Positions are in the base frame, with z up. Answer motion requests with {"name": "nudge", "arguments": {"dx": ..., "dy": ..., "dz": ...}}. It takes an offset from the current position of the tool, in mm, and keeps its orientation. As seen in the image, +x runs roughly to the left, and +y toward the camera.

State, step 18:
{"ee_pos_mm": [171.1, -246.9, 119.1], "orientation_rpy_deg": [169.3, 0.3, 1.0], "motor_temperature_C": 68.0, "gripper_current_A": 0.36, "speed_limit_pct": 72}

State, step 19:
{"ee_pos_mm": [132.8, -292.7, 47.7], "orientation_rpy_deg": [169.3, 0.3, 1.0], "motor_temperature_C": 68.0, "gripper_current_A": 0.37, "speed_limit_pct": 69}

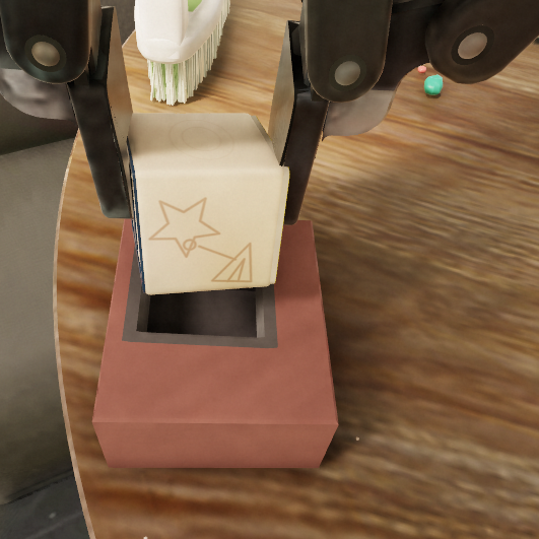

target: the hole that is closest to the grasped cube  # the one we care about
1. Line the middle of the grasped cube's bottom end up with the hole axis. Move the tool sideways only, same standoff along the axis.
{"name": "nudge", "arguments": {"dx": -0.8, "dy": 1.5, "dz": 0.0}}
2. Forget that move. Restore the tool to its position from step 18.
{"name": "nudge", "arguments": {"dx": 38.3, "dy": 45.8, "dz": 71.4}}
